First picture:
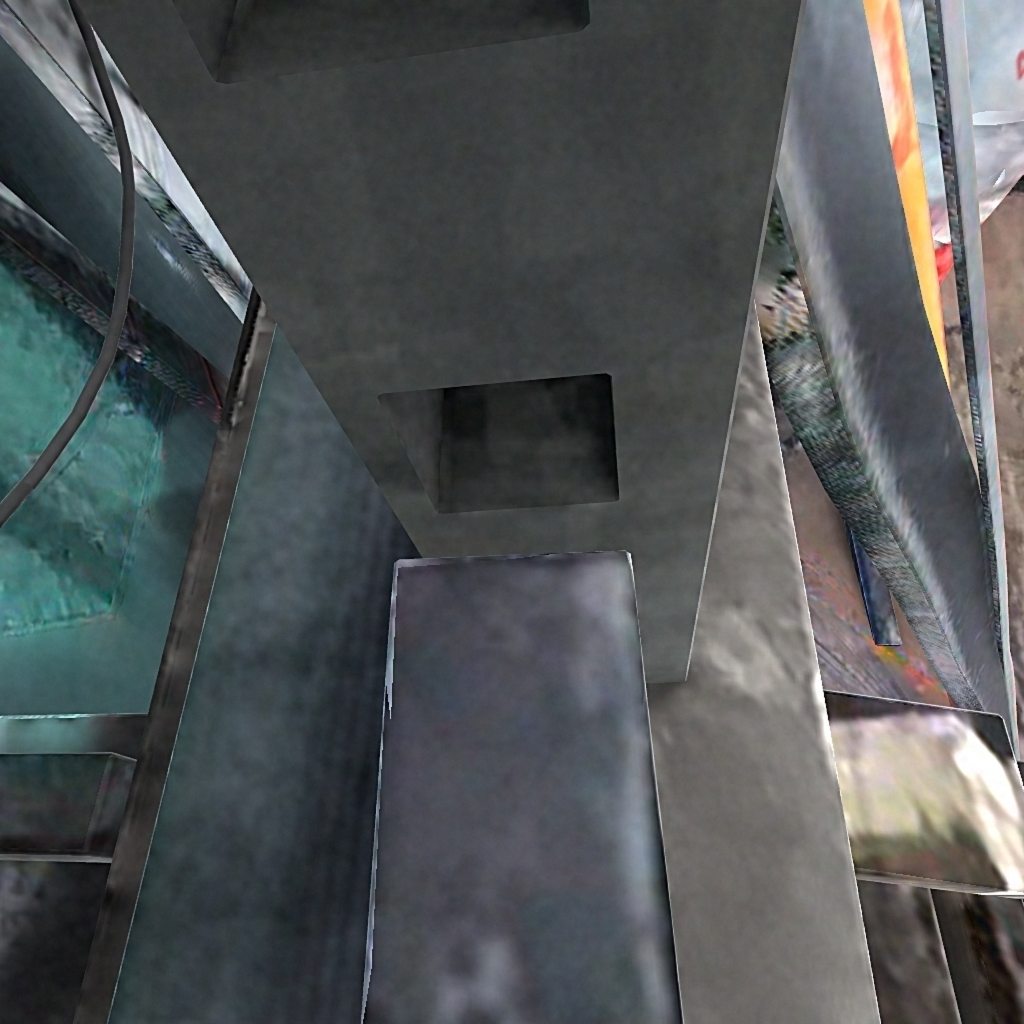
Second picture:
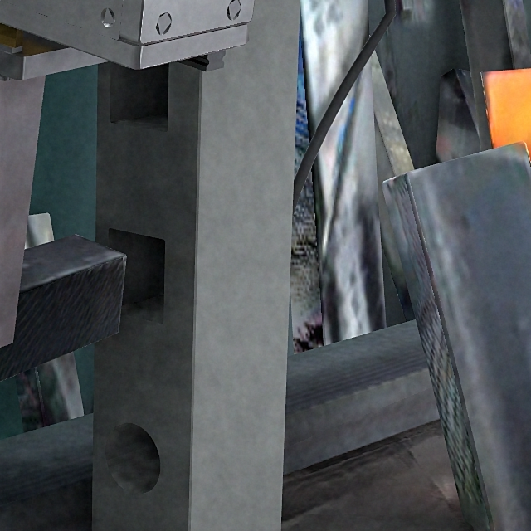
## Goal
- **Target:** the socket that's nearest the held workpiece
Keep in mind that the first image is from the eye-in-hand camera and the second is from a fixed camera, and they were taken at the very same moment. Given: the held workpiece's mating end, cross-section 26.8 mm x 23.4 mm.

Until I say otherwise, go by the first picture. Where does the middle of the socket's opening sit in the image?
(511, 453)
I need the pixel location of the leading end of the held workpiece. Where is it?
(510, 594)
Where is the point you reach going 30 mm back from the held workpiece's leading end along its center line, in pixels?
(516, 913)
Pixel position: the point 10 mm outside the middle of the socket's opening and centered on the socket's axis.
(511, 531)
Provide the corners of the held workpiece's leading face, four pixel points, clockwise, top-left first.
(393, 550), (632, 547), (597, 626), (420, 628)
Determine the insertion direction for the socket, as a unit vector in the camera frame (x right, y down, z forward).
[0.00, -0.89, 0.46]
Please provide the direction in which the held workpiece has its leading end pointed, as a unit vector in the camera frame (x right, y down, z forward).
[-0.02, -0.92, 0.40]
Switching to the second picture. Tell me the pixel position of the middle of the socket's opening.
(135, 275)
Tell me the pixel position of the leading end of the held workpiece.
(98, 283)
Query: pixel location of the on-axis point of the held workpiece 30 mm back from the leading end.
(30, 306)
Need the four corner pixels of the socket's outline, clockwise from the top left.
(108, 227), (165, 239), (163, 324), (107, 310)
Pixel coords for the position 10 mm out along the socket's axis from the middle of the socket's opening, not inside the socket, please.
(114, 280)
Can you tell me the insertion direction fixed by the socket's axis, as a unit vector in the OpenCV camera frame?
[0.61, -0.16, 0.77]
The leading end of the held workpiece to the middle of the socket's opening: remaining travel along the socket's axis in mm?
17.7 mm
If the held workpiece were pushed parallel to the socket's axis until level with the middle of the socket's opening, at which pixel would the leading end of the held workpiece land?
(135, 273)
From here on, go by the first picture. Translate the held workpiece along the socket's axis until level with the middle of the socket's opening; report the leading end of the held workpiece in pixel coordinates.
(510, 450)
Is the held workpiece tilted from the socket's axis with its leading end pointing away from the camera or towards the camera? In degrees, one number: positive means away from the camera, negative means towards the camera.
-4
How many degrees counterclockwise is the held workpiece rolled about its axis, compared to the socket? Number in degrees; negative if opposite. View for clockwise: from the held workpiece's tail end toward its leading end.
-10
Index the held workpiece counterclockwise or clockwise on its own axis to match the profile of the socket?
counterclockwise
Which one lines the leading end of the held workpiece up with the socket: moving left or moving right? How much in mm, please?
right, 0.1 mm
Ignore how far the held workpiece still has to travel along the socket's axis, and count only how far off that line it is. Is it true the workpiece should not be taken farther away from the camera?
No
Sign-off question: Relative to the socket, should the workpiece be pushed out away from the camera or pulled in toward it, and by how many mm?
Out away from the camera, 0.7 mm
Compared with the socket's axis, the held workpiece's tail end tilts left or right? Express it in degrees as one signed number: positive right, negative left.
1
